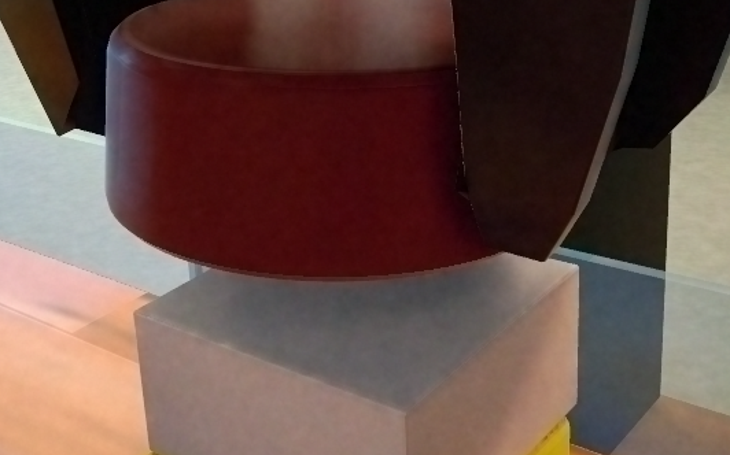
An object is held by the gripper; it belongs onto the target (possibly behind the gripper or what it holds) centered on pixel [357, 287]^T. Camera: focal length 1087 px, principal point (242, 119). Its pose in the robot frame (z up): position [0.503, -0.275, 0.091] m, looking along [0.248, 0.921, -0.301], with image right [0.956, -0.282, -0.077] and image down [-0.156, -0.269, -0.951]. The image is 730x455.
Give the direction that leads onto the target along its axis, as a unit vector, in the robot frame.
[0.00, 0.00, -1.00]

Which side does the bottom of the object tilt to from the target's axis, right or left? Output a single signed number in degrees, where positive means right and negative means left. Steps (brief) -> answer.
Bottom at (332, 189)
10 mm back along its center line: (331, 83)
If it were straight, that would be at (326, 83)
The difference has a component of 5.3 px right
At about 11.44 px/mm, that's 5.3 / 11.44 = 0.5 mm
Its top leans asin(0.5 / 10) = 3° that way, so its bottom points left
=> -3

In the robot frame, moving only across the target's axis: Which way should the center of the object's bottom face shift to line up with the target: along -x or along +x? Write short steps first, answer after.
Move right ≈ 1.8 mm, along [0.94, -0.35, 0.00]
Move to the far side ≈ -3.1 mm, along [0.35, 0.94, 0.00]
x: 1.8 × 0.94 + -3.1 × 0.35 = 0.6 mm
=> +x

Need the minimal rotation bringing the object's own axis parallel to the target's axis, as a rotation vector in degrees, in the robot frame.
[0, -3, 0]

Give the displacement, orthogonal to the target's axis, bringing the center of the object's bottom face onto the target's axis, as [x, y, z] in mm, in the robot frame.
[0.6, -3.6, 0.0]

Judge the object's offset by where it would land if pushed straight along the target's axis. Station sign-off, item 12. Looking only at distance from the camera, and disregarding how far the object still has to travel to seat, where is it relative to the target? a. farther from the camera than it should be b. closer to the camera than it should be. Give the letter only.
a

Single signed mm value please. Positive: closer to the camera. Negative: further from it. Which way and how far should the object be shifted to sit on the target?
3.1

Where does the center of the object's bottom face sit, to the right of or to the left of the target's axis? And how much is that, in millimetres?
1.8 mm left

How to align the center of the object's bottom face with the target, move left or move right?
right

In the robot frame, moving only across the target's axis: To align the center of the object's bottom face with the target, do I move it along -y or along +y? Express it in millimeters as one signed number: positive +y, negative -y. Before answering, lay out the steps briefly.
Move right ≈ 1.8 mm, along [0.94, -0.35, 0.00]
Move to the far side ≈ -3.1 mm, along [0.35, 0.94, 0.00]
y: 1.8 × -0.35 + -3.1 × 0.94 = -3.5 mm
=> -3.5

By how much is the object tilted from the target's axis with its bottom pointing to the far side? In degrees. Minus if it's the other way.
-1

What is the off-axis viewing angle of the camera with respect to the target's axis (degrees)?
63

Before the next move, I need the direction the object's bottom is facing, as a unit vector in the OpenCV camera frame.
[0.03, 0.96, 0.29]

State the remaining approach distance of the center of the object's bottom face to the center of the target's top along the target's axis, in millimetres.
8.3 mm

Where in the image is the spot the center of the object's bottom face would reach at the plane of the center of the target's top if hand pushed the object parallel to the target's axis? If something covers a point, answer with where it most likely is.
(337, 273)
